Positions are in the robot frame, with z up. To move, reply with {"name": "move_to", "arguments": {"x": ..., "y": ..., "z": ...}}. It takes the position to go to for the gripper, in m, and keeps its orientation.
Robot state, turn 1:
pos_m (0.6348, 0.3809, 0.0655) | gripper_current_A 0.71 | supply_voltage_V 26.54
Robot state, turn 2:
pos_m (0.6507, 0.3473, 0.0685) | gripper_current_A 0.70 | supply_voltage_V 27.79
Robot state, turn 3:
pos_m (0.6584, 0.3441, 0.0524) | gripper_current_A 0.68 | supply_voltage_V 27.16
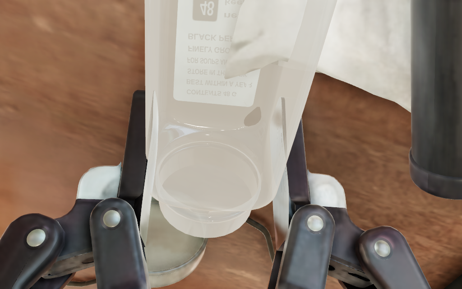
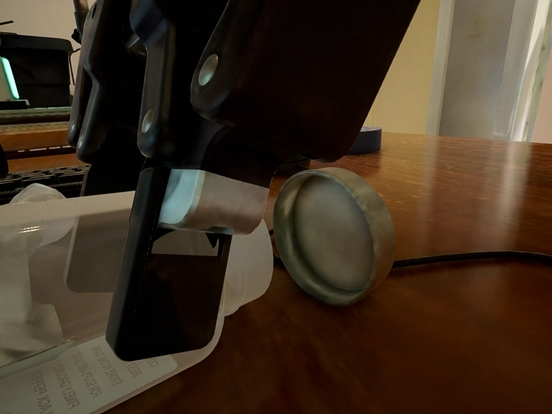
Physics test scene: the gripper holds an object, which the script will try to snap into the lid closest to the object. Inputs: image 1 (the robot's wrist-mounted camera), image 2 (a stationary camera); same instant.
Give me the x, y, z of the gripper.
(0.6584, 0.3441, 0.0524)
